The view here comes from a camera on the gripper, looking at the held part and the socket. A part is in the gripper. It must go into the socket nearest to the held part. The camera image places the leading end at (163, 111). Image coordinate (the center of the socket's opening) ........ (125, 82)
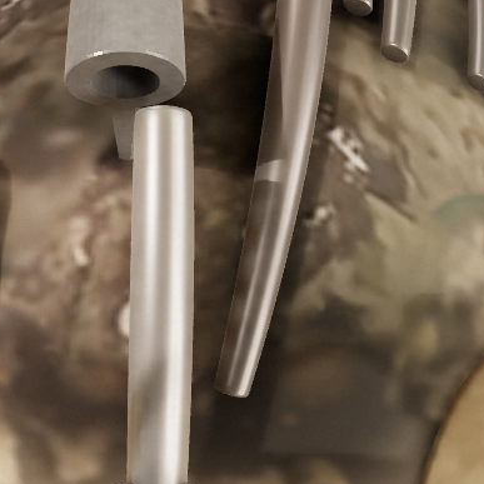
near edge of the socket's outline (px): (123, 65)
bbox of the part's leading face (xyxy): [134, 103, 192, 118]
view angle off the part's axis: 73°
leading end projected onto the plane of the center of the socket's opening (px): (163, 83)
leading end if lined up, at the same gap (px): (124, 111)

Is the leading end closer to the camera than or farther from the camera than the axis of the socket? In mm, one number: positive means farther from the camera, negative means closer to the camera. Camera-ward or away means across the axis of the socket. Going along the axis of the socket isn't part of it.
0.2

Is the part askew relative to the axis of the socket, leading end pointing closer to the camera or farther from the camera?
closer

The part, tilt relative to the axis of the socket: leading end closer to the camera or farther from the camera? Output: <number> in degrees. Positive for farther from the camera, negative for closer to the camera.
-11
